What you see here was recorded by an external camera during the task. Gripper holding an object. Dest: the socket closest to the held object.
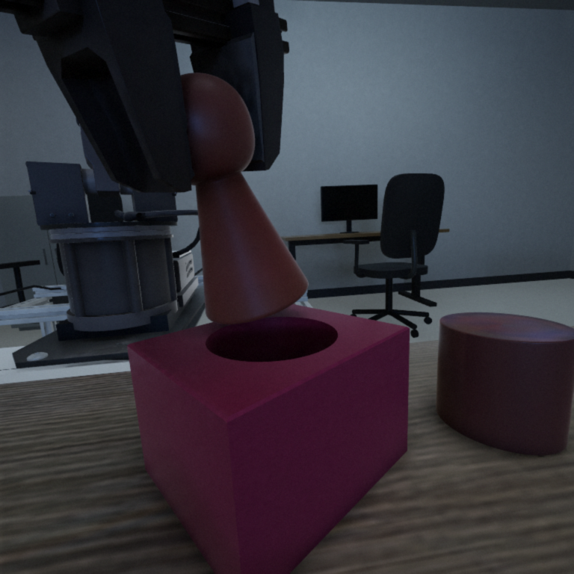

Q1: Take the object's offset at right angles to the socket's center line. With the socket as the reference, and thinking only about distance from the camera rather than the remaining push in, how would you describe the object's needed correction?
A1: Closer to the camera
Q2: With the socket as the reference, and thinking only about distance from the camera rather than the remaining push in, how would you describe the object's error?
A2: Further from the camera than the target
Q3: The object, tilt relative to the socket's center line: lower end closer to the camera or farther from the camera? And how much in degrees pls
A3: farther, 10°
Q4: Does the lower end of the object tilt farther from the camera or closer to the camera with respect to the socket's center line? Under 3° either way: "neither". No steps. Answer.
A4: farther
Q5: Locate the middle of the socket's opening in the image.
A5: [272, 334]
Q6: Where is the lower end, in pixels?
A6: [258, 298]
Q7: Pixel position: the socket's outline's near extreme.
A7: [275, 361]
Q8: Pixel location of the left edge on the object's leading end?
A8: [207, 312]
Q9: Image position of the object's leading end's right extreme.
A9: [308, 283]
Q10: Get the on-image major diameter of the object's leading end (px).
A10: 107 px
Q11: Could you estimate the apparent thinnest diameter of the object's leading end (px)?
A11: 38 px
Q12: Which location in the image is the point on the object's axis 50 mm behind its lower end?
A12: [211, 157]
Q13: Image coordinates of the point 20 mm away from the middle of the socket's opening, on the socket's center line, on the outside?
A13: [268, 271]
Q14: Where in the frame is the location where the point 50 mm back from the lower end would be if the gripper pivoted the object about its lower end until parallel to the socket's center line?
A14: [248, 155]
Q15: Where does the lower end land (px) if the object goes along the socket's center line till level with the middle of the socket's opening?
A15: [259, 318]
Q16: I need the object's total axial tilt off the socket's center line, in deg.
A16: 16°
